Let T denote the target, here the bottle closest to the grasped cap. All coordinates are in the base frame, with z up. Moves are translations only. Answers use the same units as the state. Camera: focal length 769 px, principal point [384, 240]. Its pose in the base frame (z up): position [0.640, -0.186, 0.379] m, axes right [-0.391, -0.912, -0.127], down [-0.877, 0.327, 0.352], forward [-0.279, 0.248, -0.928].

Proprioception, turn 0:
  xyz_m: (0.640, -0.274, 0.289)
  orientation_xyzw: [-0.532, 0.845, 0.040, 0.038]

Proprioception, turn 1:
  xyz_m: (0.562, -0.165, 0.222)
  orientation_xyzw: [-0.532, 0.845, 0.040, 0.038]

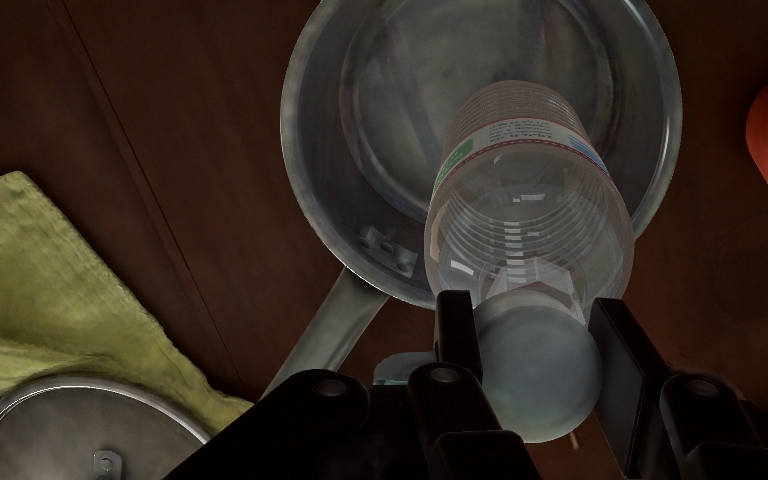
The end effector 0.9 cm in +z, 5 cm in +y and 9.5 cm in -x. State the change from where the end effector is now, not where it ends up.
(-0.095, 0.050, 0.009)
